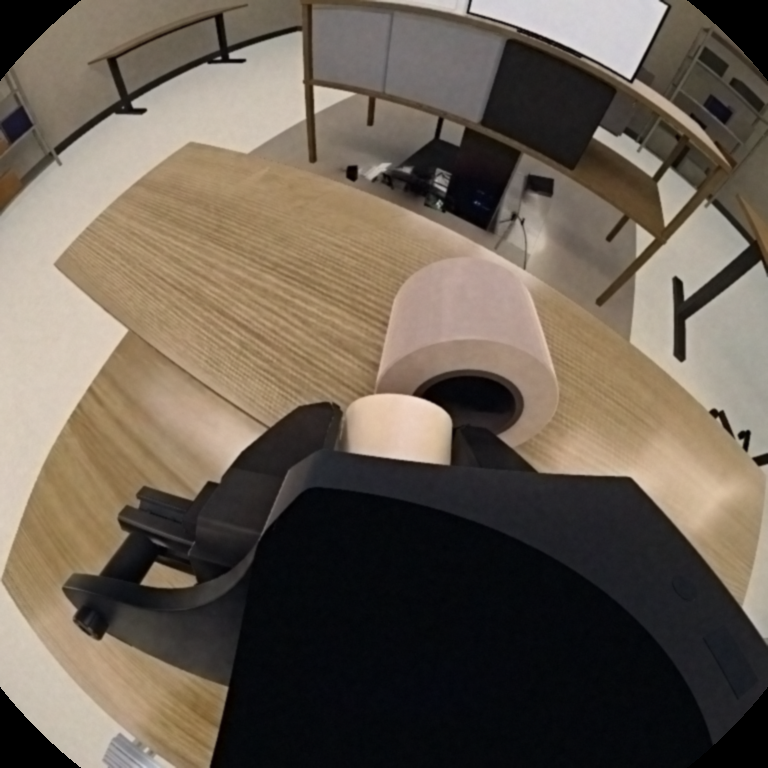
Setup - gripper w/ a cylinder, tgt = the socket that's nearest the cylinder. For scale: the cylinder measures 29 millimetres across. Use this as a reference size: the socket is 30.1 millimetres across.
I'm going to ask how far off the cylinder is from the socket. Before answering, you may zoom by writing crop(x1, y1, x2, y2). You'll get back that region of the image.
crop(280, 230, 710, 660)
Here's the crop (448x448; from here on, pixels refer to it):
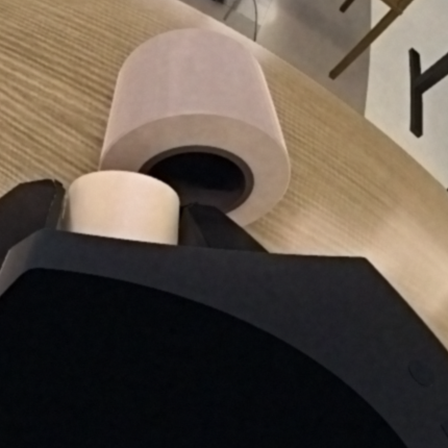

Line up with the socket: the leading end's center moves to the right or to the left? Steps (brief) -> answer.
Leading end at (123, 198), socket at (194, 187)
Gap along the axis ≈ 10.0 mm
Pushed straight in, it lands at (128, 169)
Its miss has a component of 67.7 px to the left
Scale that way ≈ 3.51 px/mm
Offset = 67.7 / 3.51 = 19.3 mm
Answer: Right

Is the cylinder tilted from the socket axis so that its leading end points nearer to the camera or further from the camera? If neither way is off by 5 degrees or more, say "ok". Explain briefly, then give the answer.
If it were straight, the cylinder would be seen about 55° from end-on
It's seen about 64° from end-on
Its back end leans 64 - 55 = 9° further from the camera, so its leading end points nearer to the camera
Answer: Nearer

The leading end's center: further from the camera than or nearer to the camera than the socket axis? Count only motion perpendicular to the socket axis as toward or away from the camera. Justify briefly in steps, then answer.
Leading end at (123, 198), socket at (194, 187)
Gap along the axis ≈ 10.0 mm
Pushed straight in, it lands at (128, 169)
Its miss has a component of 14.7 px nearer to the camera
Scale that way ≈ 2.22 px/mm
Offset = 14.7 / 2.22 = 6.6 mm
Answer: Nearer
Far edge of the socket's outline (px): (189, 215)
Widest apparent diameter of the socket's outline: 102 px
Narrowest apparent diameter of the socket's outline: 63 px
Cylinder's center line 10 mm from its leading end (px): (119, 233)
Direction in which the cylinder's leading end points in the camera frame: [0.13, -0.84, 0.53]
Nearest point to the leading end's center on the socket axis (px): (194, 216)
